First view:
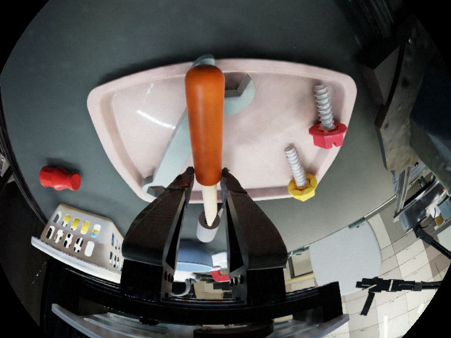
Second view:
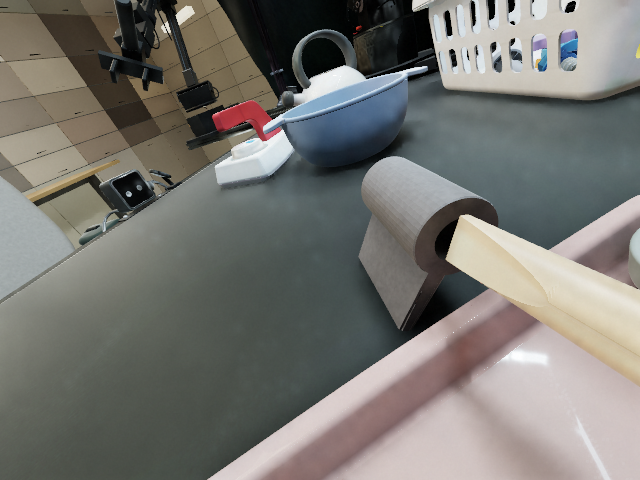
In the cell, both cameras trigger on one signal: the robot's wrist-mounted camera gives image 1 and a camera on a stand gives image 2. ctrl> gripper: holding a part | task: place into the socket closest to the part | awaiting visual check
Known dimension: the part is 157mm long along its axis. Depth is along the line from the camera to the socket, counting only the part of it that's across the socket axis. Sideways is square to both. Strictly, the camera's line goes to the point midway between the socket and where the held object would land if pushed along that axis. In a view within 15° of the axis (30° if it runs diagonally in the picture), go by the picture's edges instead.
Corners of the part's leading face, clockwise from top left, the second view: [458, 214], [469, 213], [454, 258], [443, 259]

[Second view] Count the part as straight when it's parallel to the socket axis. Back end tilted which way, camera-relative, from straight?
Away from the camera.

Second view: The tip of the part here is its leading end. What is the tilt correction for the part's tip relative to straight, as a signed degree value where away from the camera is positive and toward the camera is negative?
+5°
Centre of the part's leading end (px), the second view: [456, 237]

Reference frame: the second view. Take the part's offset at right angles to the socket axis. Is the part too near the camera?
Yes
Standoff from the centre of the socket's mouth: 3.3 mm
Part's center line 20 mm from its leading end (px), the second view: [533, 279]

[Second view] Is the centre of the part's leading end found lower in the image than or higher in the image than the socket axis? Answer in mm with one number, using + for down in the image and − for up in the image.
-0.4

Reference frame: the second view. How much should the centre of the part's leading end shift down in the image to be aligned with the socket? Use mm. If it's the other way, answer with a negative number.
0.4
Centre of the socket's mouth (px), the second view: [456, 239]

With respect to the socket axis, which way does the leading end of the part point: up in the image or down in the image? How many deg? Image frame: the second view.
8° down

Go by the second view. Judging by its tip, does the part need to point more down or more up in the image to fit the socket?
up
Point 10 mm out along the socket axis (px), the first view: [210, 215]
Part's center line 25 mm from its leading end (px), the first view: [210, 210]
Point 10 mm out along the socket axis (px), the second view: [481, 259]
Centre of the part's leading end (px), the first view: [211, 221]
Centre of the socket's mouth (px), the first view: [209, 219]
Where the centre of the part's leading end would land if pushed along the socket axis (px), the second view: [448, 231]
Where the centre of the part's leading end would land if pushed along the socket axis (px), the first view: [211, 222]
